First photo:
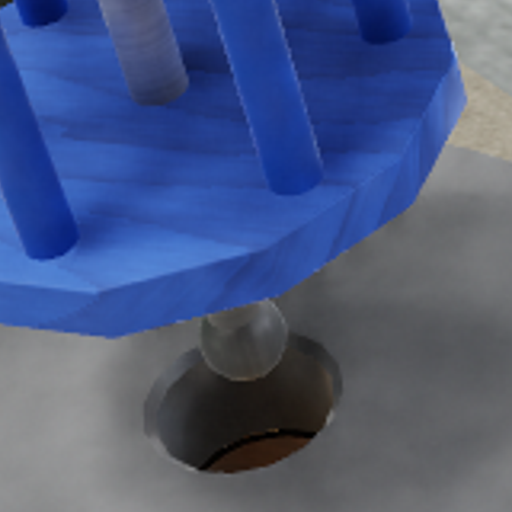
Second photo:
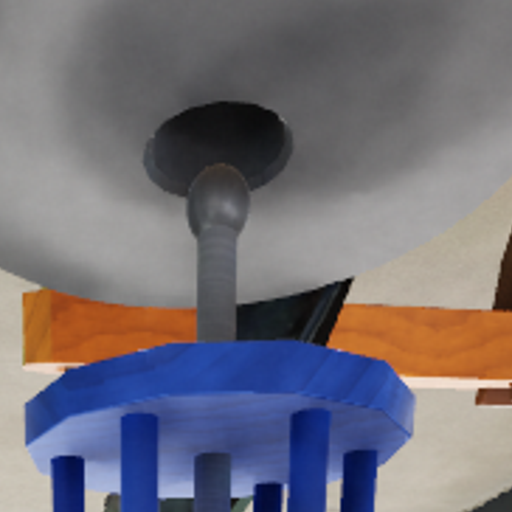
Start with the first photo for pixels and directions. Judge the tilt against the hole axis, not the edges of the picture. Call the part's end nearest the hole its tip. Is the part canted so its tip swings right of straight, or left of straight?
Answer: Right
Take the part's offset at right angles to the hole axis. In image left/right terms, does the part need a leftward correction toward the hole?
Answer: Yes
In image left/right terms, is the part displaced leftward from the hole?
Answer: No
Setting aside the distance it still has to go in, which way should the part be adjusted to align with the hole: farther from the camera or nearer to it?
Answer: Nearer
